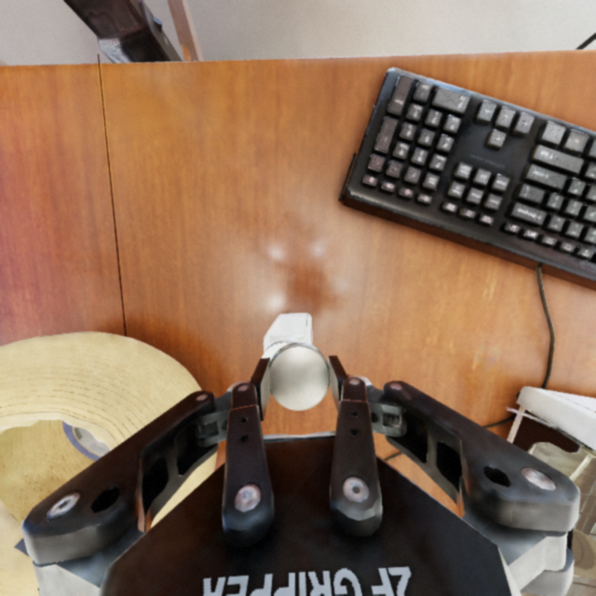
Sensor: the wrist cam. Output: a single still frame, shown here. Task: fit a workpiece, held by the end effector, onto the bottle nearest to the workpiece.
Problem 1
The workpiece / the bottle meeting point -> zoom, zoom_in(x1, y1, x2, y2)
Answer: zoom_in(230, 320, 360, 450)
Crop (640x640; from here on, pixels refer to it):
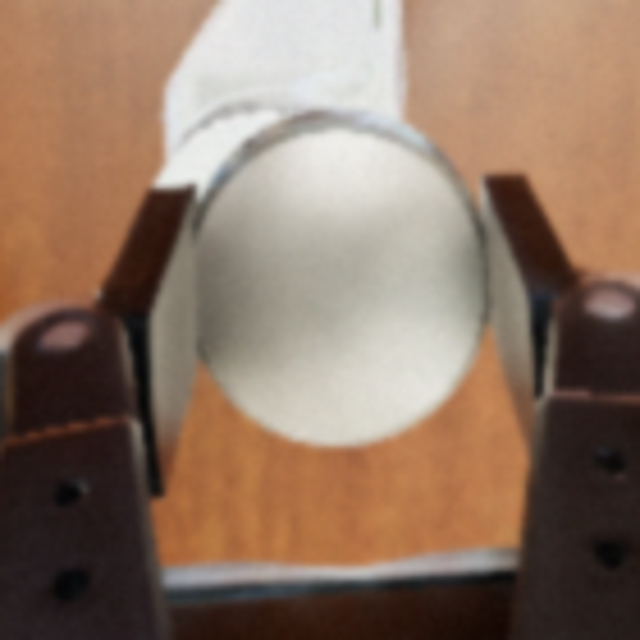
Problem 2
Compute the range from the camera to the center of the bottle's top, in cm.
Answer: 16.9 cm
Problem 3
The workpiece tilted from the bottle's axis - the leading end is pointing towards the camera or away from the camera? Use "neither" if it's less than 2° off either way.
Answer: away
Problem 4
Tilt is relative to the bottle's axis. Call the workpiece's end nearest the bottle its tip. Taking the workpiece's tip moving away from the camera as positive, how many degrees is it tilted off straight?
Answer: 17°
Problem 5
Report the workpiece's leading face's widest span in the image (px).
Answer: 315
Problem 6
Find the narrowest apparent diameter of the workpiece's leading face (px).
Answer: 300
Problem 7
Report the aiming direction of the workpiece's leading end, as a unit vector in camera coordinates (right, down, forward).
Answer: [0.00, 0.13, 0.99]
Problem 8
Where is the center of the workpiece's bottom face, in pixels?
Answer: (337, 262)
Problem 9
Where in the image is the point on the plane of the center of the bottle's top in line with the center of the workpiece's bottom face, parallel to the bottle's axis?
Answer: (340, 239)
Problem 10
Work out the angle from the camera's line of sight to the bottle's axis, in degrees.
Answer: 29
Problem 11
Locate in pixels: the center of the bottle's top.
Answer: (267, 245)
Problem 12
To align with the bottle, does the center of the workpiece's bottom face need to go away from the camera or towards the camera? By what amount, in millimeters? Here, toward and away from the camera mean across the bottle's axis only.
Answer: 3 mm away
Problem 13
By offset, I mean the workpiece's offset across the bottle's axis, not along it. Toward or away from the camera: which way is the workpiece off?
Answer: Toward the camera
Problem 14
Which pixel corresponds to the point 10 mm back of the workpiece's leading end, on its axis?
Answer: (337, 278)
